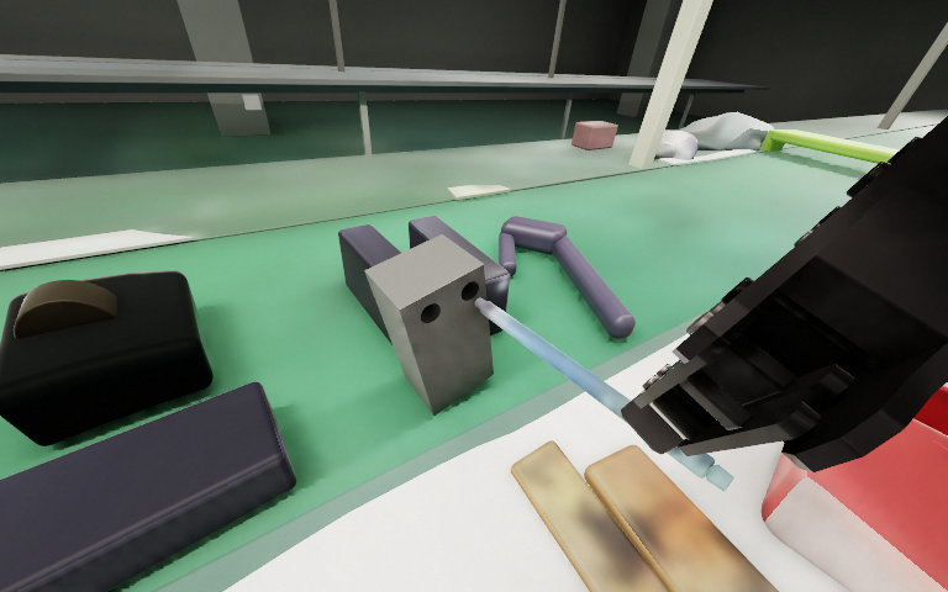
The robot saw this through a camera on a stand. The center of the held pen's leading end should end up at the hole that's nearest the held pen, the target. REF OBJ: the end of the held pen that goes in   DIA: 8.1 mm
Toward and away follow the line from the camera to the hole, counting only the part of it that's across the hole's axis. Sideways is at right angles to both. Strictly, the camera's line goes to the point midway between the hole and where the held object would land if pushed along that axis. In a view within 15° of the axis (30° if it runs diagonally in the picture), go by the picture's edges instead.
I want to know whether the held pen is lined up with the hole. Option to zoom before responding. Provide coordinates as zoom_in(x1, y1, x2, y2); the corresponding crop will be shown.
zoom_in(420, 250, 550, 380)
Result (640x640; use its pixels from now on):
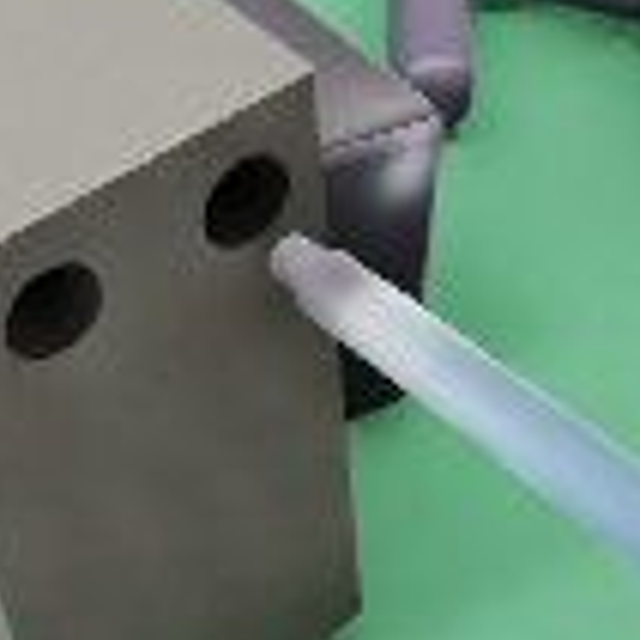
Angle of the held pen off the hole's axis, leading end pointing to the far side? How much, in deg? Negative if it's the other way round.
+5
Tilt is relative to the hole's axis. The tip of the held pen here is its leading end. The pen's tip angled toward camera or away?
away
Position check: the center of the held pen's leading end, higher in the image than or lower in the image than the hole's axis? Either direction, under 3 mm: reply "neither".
neither
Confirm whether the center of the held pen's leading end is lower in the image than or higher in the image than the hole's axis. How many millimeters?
1.7 mm lower
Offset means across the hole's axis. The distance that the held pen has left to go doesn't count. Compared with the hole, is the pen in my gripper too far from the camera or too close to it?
It's too far from the camera.
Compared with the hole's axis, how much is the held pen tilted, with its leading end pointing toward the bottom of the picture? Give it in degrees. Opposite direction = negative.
+3
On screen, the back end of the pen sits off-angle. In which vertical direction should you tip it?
Down
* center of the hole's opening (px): (246, 201)
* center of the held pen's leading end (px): (289, 256)
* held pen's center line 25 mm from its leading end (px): (428, 359)
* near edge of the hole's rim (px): (219, 178)
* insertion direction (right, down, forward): [-0.60, -0.50, 0.63]
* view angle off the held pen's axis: 48°
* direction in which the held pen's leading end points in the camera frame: [-0.59, -0.42, 0.69]
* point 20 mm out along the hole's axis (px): (355, 293)
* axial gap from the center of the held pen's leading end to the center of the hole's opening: 4.4 mm
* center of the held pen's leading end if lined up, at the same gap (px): (269, 221)
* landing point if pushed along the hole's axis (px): (266, 237)
